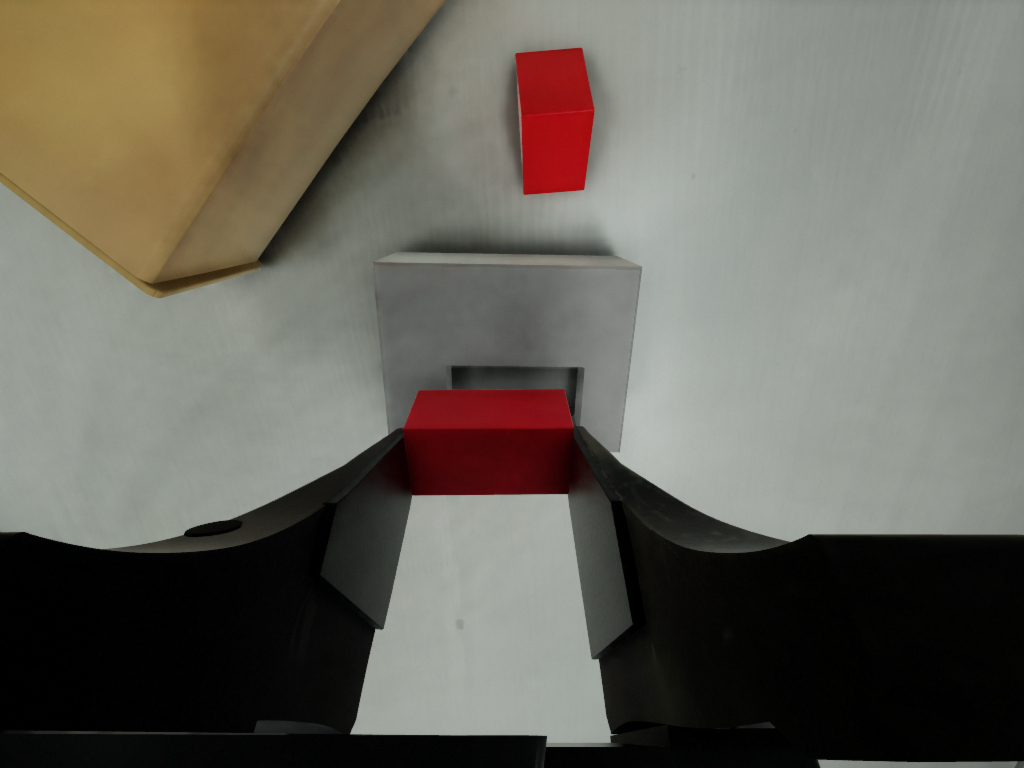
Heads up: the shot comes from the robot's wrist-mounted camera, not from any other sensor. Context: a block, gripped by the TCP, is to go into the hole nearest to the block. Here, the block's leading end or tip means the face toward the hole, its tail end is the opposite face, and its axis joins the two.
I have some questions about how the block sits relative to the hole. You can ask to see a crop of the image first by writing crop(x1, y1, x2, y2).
crop(320, 220, 680, 580)
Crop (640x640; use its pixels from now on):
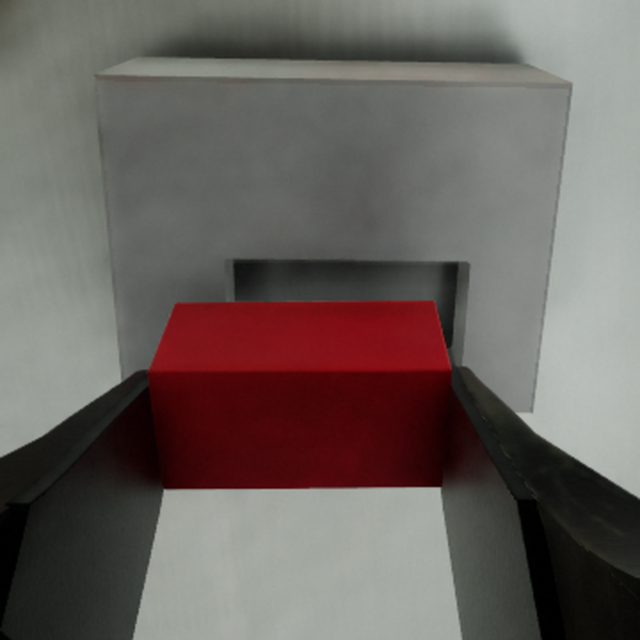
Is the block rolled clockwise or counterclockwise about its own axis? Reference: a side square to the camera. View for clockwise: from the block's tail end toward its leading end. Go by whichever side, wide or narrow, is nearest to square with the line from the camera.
Counterclockwise
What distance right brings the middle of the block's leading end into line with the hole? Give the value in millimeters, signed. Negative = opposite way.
8.3
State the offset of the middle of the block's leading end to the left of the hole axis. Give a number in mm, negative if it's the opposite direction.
8.3
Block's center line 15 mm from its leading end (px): [303, 398]
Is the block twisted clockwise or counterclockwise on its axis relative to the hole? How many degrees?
Counterclockwise, 1.4°
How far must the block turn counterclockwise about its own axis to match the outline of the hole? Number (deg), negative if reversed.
-1.4
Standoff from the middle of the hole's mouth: 19.4 mm
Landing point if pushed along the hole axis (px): [309, 317]
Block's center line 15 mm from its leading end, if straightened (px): [303, 392]
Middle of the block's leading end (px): [306, 355]
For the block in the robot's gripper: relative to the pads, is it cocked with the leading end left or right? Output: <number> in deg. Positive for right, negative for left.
-0.3
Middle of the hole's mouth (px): [346, 319]
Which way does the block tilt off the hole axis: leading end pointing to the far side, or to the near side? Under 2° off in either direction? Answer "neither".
Near side
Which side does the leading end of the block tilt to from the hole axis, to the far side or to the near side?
Near side
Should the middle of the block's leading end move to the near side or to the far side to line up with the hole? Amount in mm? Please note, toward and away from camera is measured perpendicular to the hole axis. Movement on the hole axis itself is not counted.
Far side, 0.5 mm
